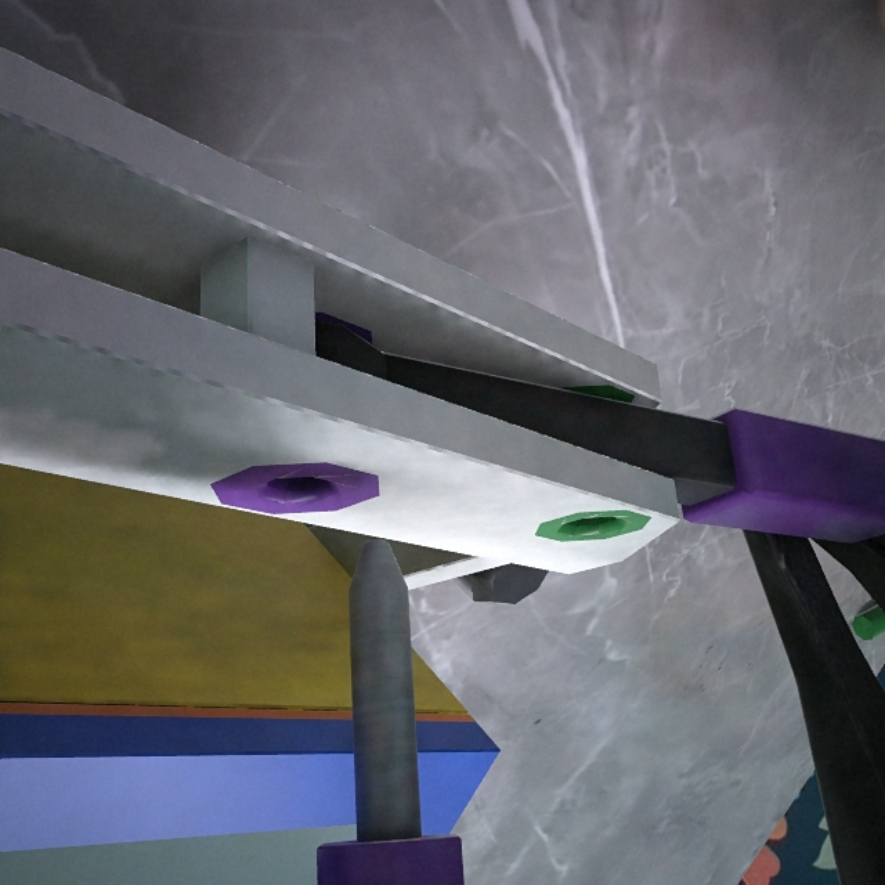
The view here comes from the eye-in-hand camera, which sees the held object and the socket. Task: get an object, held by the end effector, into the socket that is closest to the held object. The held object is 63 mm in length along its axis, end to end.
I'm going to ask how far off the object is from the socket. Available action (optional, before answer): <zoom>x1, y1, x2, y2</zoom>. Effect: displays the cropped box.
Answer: <zoom>70, 330, 620, 880</zoom>
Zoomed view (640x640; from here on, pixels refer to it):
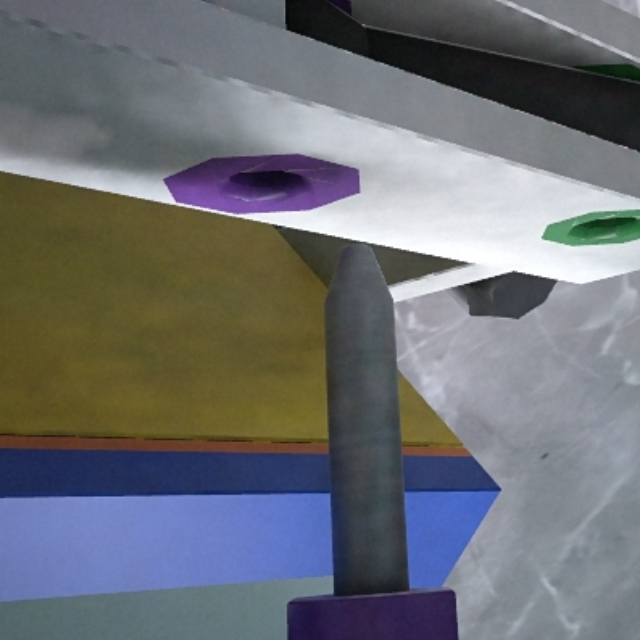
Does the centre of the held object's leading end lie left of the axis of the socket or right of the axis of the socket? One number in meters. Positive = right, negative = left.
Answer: 0.0078
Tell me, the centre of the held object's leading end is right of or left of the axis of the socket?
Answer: Right
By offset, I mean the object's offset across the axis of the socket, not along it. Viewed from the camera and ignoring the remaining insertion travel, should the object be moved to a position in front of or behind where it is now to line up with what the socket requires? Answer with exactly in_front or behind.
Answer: behind
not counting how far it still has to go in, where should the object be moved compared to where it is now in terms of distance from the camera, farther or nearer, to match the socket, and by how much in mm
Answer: farther, 2.4 mm
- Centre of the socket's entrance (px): (265, 185)
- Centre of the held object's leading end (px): (356, 246)
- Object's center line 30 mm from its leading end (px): (372, 617)
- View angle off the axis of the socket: 73 degrees
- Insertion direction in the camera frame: [-0.07, -0.94, 0.34]
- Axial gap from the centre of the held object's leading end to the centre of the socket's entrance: 0.0065 m
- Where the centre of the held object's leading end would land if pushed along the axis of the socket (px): (352, 174)
